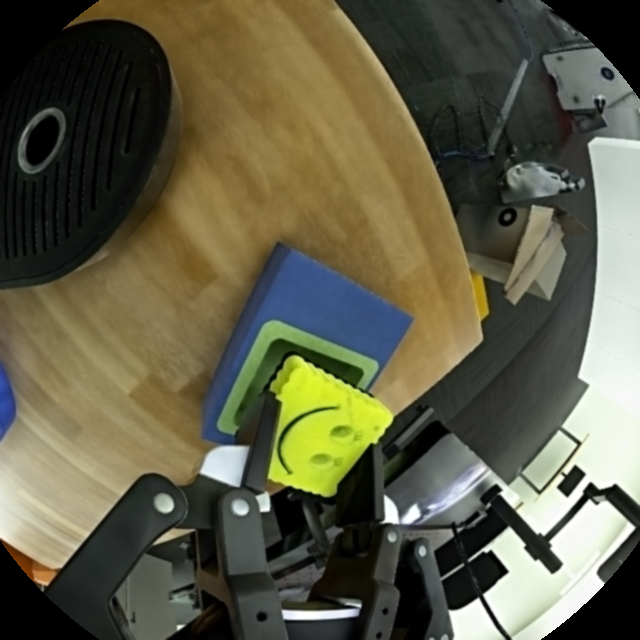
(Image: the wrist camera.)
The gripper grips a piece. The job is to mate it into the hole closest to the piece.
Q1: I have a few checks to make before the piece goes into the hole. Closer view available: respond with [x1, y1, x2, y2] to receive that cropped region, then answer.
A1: [170, 260, 420, 510]
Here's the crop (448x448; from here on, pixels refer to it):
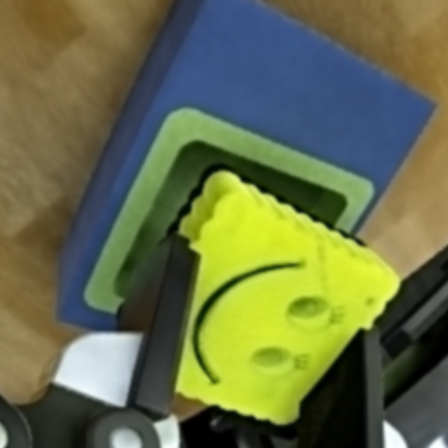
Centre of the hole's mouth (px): [231, 248]
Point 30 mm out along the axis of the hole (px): [266, 328]
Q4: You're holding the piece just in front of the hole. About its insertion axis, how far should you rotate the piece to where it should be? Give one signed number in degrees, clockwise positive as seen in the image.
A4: -7°
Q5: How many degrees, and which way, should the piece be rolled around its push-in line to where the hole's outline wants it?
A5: 7° counterclockwise.
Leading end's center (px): [243, 284]
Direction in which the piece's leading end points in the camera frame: [-0.26, -0.16, 0.95]
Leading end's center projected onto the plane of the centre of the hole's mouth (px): [234, 262]
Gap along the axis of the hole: 9 mm
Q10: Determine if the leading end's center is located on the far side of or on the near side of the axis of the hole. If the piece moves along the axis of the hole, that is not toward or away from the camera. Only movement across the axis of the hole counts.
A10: Far side
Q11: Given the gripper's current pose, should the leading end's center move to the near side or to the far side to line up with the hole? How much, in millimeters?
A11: Near side, 5 mm
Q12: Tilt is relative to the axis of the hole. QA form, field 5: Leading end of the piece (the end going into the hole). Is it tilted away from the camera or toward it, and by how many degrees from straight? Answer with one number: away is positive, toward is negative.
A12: 13°
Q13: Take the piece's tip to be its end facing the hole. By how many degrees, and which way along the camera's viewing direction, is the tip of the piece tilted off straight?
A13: 13° away from the camera
